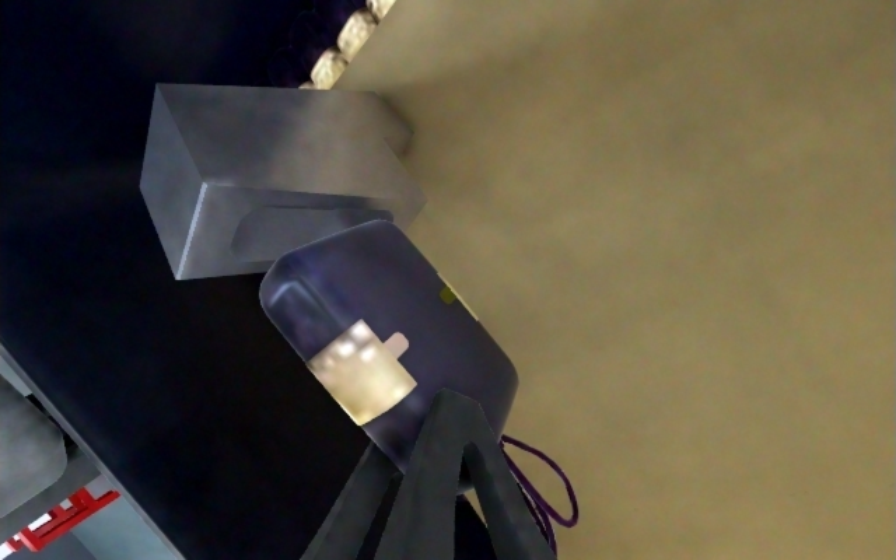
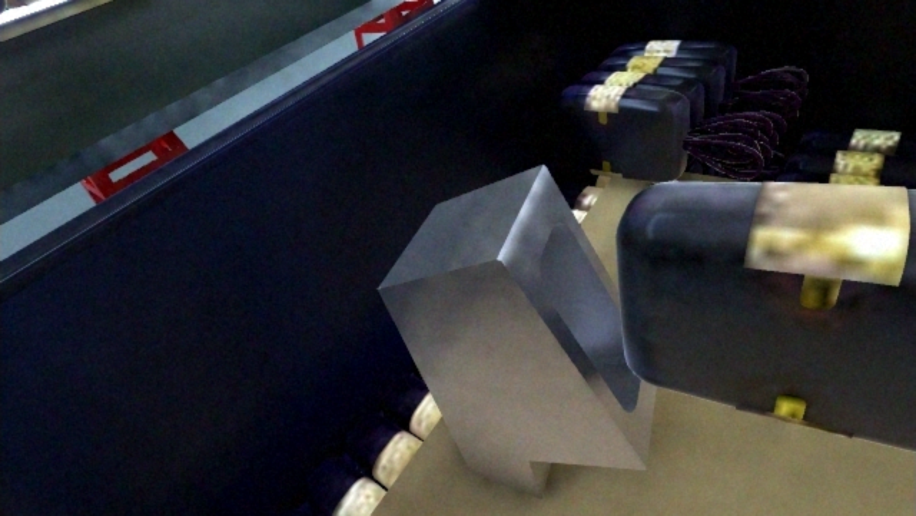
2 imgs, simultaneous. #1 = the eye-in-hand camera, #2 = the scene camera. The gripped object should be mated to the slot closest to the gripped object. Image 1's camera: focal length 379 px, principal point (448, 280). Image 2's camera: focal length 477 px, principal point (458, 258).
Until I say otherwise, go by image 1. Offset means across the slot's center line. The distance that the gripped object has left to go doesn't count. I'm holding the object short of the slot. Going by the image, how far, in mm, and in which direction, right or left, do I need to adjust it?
1.1 mm, right
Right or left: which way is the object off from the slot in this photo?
It's off to the left.
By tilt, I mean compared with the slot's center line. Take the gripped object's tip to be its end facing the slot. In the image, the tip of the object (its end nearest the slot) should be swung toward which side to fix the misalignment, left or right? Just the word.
right
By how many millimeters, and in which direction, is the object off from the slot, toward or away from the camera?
8.3 mm toward the camera
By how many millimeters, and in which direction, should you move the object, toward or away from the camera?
8.3 mm away from the camera
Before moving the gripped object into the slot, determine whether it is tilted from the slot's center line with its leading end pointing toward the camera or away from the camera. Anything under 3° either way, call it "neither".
toward
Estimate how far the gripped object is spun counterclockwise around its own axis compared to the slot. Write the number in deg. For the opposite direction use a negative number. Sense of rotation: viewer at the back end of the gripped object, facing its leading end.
-3
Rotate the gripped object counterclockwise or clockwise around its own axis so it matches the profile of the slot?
counterclockwise
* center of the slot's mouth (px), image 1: (322, 234)
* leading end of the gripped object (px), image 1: (324, 243)
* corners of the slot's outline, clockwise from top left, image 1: (246, 203), (401, 210), (371, 253), (223, 263)
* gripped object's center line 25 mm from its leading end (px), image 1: (372, 300)
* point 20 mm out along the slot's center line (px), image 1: (347, 275)
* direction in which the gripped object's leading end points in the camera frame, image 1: [-0.64, -0.77, 0.00]
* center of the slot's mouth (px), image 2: (597, 320)
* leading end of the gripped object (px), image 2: (624, 286)
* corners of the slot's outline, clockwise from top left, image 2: (559, 210), (644, 353), (633, 424), (533, 275)
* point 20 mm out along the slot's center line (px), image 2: (669, 311)
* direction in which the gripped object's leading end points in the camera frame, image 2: [-0.84, -0.12, 0.54]
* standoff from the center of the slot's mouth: 9.5 mm
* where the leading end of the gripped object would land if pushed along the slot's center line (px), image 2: (592, 292)
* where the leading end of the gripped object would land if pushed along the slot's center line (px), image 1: (312, 223)
